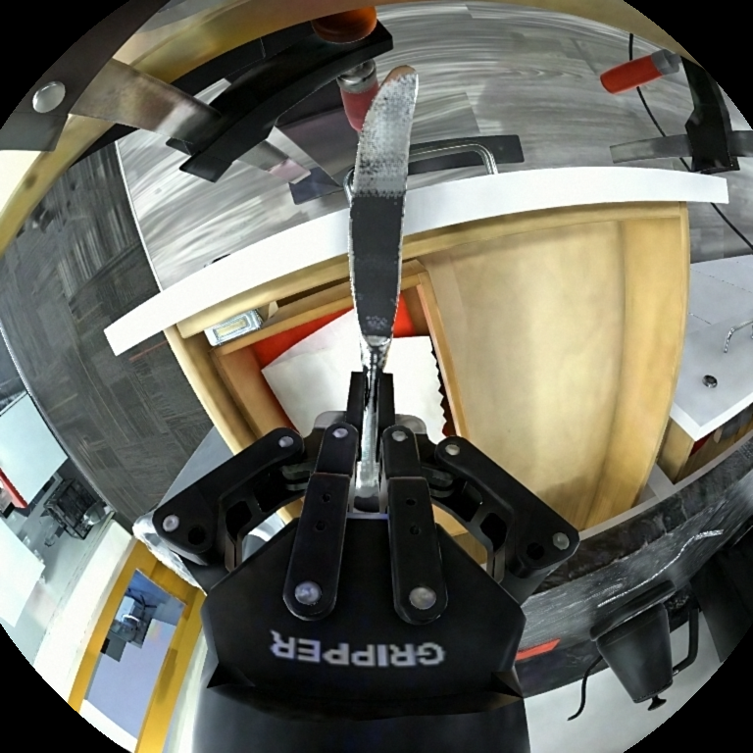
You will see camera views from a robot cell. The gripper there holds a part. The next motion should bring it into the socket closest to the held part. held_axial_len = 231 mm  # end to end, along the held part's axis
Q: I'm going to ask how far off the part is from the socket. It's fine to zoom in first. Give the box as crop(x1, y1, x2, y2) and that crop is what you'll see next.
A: crop(330, 390, 480, 540)
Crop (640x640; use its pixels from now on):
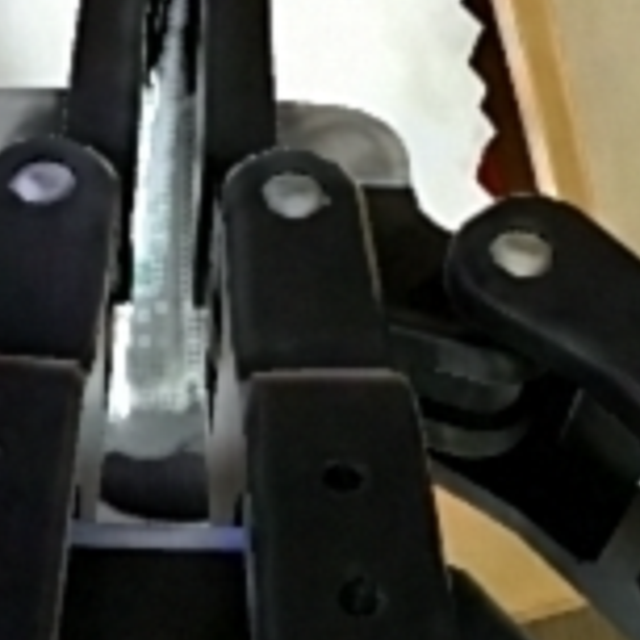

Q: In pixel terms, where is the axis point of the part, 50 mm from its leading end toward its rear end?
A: [158, 232]

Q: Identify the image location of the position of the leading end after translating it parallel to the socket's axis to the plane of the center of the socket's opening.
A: [140, 495]

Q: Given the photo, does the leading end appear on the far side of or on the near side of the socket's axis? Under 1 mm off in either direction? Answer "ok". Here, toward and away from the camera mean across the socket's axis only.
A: Near side

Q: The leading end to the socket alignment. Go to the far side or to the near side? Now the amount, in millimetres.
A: Far side, 2.7 mm

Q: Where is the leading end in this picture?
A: [144, 449]

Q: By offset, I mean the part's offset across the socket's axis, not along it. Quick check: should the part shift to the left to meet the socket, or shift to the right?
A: It should shift to the right.

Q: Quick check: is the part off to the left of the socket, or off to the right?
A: It's off to the left.

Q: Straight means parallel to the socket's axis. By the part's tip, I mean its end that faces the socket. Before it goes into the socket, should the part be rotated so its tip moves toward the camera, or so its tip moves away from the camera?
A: It should be rotated so its tip moves toward the camera.

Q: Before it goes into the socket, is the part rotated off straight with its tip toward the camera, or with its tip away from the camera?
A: It's rotated with its tip away from the camera.

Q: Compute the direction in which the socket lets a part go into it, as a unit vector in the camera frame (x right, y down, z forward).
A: [-0.07, 0.88, 0.47]

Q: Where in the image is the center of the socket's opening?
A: [165, 484]

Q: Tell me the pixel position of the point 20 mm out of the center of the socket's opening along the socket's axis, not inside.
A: [172, 406]

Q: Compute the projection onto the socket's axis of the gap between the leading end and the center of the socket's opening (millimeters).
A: 12.2 mm

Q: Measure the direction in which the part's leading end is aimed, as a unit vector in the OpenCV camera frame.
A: [-0.07, 0.84, 0.55]
